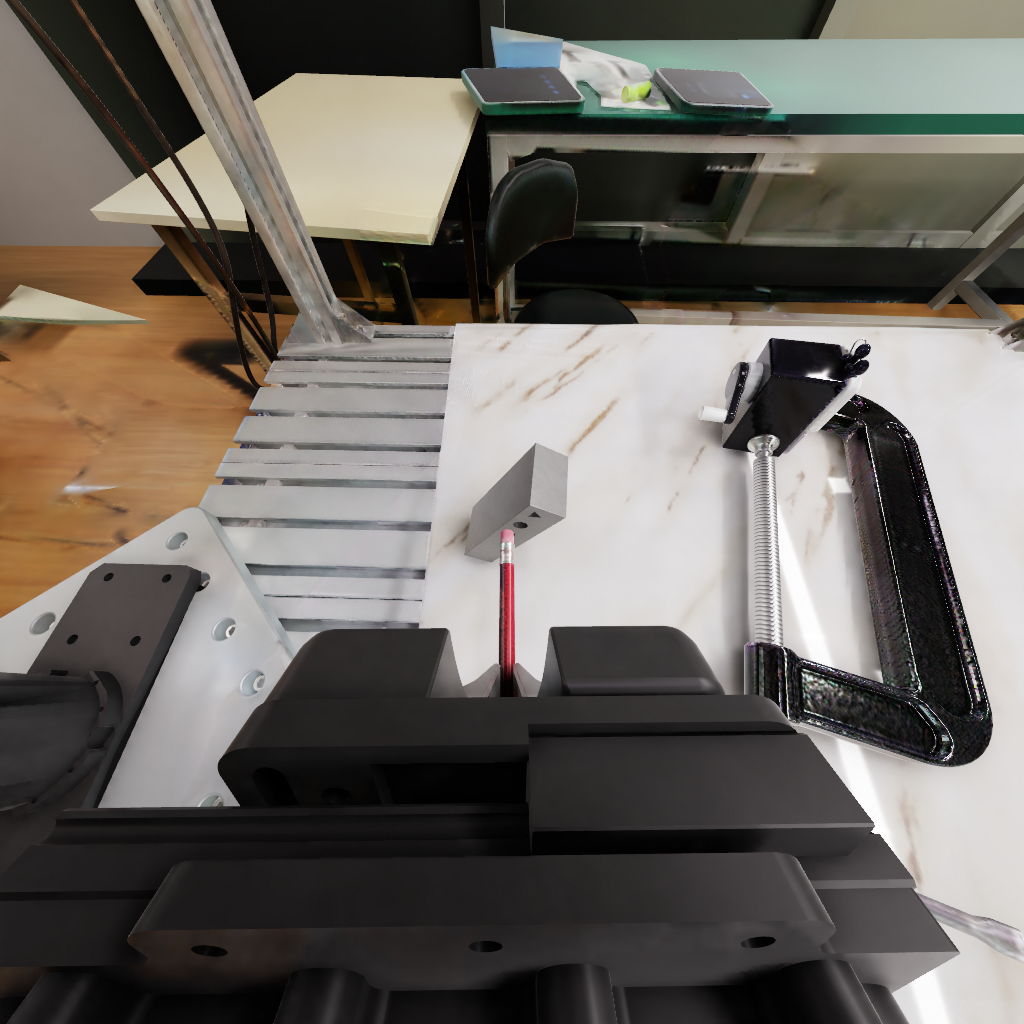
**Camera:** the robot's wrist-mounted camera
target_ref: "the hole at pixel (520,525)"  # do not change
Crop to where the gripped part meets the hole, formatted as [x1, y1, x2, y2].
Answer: [470, 470, 590, 590]
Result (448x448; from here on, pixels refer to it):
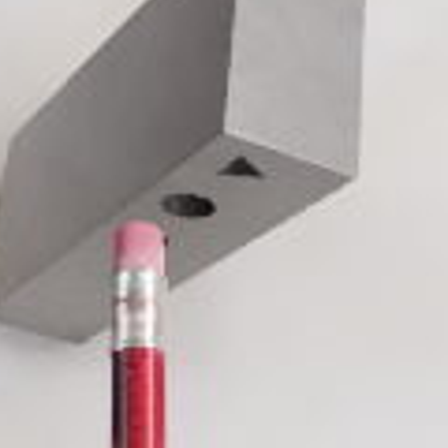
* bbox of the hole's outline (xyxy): [160, 193, 215, 218]
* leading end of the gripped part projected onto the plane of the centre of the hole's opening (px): (146, 164)
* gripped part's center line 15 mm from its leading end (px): (138, 327)
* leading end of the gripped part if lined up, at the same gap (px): (181, 269)

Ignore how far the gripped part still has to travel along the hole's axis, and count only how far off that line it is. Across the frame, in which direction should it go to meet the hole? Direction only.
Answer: right

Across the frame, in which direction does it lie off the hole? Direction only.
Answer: left

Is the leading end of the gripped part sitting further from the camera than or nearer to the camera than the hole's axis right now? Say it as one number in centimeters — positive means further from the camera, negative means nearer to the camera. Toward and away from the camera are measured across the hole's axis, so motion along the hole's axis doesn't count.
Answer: -1.26

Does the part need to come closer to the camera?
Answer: No.
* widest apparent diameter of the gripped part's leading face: 50 px
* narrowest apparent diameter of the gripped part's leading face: 23 px
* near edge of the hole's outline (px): (189, 194)
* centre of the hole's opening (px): (187, 206)
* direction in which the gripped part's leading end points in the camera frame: [-0.01, -0.86, 0.50]

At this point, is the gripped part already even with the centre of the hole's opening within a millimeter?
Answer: no
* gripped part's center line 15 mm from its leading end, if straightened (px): (126, 328)
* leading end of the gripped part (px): (138, 230)
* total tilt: 6.8°
